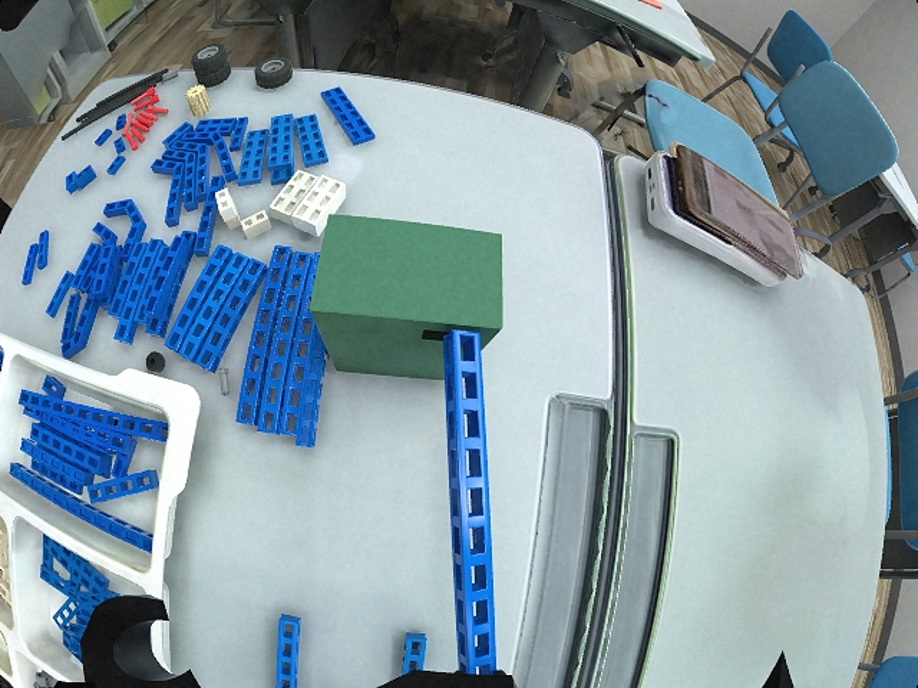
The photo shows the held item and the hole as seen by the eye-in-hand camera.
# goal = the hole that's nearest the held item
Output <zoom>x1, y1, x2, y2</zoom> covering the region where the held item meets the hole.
<zoom>420, 300, 570, 450</zoom>
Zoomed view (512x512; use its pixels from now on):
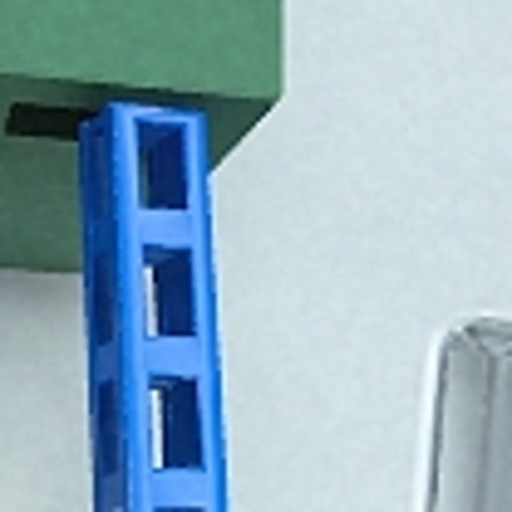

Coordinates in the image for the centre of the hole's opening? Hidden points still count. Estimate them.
[67, 124]

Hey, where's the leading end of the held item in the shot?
[140, 118]

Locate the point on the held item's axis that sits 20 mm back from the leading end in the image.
[151, 327]

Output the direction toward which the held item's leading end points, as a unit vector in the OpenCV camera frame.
[-0.05, -0.95, 0.30]

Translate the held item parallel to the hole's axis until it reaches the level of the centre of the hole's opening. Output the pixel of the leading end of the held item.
[141, 108]

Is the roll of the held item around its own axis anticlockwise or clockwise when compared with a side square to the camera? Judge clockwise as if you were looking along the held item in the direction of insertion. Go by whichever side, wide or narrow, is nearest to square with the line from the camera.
Clockwise

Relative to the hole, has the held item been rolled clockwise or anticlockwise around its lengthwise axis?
Clockwise

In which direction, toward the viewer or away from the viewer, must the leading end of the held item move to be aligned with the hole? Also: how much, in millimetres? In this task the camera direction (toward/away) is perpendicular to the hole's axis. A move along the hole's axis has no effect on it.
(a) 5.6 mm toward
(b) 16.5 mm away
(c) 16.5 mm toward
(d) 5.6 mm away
d

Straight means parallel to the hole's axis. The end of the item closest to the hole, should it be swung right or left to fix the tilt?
It should be swung right.

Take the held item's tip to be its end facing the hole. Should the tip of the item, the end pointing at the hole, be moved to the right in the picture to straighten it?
Yes

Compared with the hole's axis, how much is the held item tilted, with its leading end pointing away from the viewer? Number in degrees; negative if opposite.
0

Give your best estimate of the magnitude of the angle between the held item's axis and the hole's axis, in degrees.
5°
